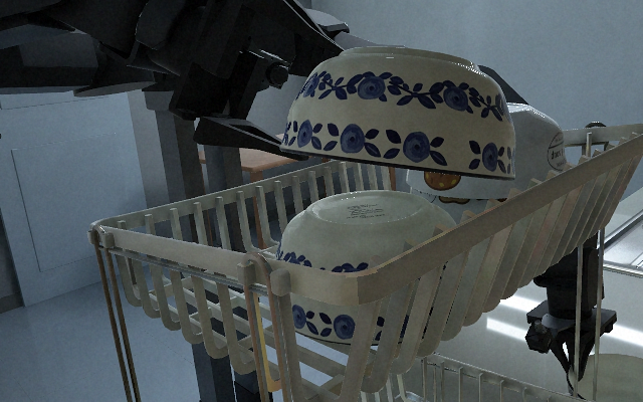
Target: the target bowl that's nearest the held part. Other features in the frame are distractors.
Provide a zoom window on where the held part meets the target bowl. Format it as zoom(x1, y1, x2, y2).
zoom(230, 0, 550, 320)
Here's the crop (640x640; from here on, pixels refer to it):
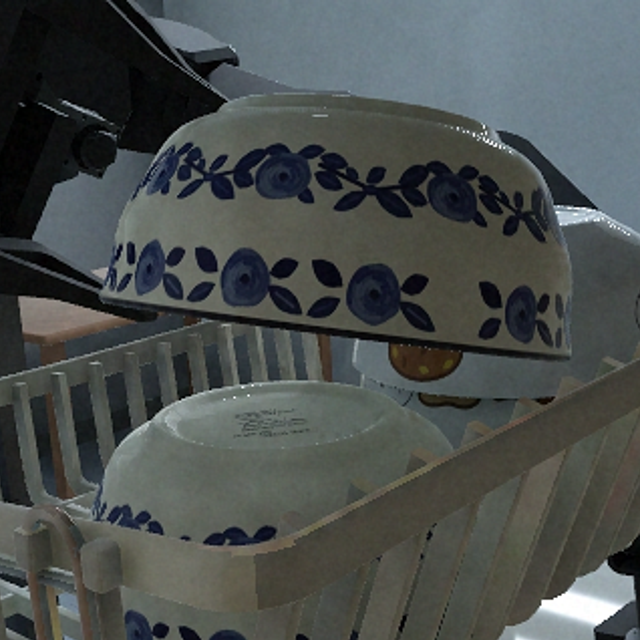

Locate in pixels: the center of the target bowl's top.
[274, 412]

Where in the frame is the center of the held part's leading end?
[328, 330]

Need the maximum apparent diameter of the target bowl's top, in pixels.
252

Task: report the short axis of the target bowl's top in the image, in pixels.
72

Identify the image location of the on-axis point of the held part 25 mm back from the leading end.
[338, 256]

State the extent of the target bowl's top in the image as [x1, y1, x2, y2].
[150, 379, 401, 452]

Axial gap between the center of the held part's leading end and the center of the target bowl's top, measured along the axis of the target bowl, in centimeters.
3.30 cm

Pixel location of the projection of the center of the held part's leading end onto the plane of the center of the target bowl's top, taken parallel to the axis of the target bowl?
[332, 425]

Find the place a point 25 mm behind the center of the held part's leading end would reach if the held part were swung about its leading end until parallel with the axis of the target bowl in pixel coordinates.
[324, 256]

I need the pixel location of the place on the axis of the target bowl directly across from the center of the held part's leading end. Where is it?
[269, 322]

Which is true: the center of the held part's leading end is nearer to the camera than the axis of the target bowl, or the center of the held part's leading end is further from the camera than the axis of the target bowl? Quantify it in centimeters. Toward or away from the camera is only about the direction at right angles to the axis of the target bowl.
Hard to tell from this view: probably between 2.40 cm nearer and 1.20 cm nearer. I'd look again from closer, or from another side.

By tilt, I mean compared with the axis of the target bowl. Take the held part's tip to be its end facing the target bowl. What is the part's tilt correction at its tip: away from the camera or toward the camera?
The tip needs 11.1° away from the camera.

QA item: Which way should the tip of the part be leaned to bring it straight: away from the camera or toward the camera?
The tip should be leaned 11.1° away from the camera.

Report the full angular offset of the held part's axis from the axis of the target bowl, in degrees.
15.4
